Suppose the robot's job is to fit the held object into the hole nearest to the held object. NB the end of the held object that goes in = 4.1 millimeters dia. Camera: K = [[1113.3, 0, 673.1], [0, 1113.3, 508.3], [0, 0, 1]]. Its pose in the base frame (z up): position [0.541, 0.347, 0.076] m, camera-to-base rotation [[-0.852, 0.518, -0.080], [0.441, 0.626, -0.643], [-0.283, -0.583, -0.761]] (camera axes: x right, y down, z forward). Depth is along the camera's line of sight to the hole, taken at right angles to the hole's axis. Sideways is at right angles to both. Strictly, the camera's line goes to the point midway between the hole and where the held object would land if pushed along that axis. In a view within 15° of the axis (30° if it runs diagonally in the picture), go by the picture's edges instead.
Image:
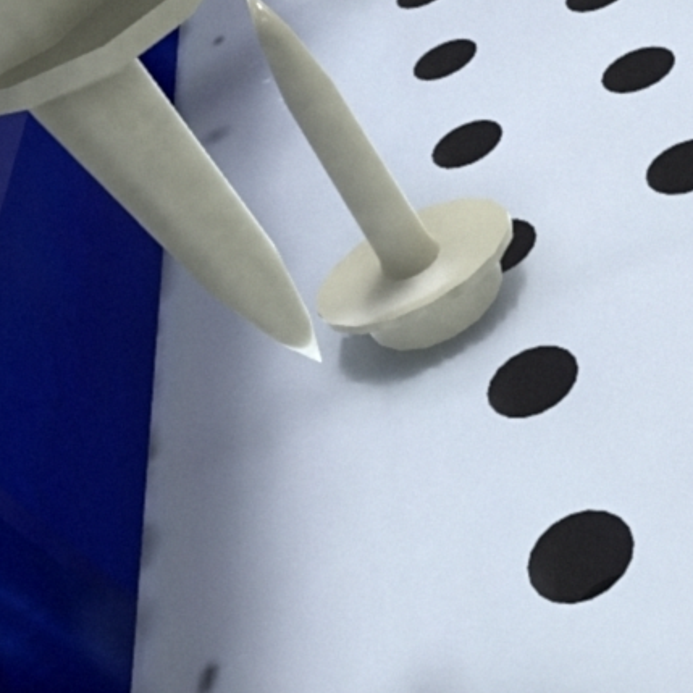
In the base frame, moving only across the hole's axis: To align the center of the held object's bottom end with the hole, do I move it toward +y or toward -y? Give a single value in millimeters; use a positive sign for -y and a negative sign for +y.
-4.4

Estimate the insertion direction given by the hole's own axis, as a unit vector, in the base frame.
[0.00, 0.00, -1.00]

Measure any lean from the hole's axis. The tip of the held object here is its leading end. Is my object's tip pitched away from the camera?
Yes.

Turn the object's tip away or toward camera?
toward

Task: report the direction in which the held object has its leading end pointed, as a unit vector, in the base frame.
[-0.01, -0.22, -0.98]

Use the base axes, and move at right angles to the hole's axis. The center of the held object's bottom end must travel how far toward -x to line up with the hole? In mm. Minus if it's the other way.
8.5

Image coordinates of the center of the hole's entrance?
[580, 555]

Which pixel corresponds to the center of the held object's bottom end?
[322, 362]

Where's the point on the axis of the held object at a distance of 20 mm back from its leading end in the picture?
[158, 171]

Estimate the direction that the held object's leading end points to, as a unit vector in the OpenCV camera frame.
[0.18, 0.43, 0.89]

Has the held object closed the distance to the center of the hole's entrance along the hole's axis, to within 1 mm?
no

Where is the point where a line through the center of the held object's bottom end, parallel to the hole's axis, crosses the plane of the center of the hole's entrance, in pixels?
[482, 572]

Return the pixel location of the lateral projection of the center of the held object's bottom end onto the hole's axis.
[442, 335]
